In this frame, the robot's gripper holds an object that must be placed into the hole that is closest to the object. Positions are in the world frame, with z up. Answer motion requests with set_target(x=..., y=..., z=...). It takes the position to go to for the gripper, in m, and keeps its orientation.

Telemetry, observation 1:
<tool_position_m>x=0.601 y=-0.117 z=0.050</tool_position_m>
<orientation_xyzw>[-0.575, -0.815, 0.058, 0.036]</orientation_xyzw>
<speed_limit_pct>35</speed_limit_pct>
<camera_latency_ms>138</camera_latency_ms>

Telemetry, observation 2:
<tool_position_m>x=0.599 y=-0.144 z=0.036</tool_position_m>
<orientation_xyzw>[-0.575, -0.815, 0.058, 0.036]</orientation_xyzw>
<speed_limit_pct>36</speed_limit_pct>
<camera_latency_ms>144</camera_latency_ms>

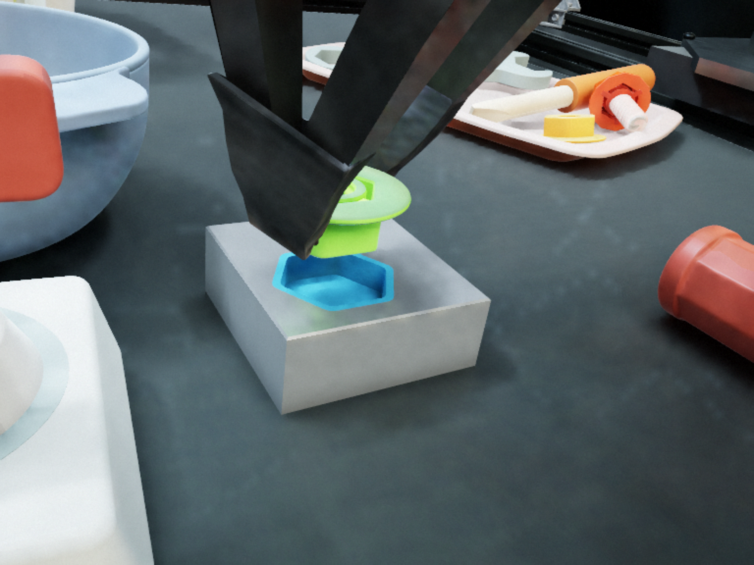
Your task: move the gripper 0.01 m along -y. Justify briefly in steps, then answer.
Now at x=0.599 y=-0.144 z=0.036
Move by x=0.000 y=-0.010 z=0.000
x: 0.599 + 0.000 = 0.599
y: -0.144 - 0.010 = -0.154
z: 0.036 + 0.000 = 0.036
Answer: set_target(x=0.599, y=-0.154, z=0.036)

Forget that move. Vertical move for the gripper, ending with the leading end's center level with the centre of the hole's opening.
set_target(x=0.599, y=-0.144, z=0.025)
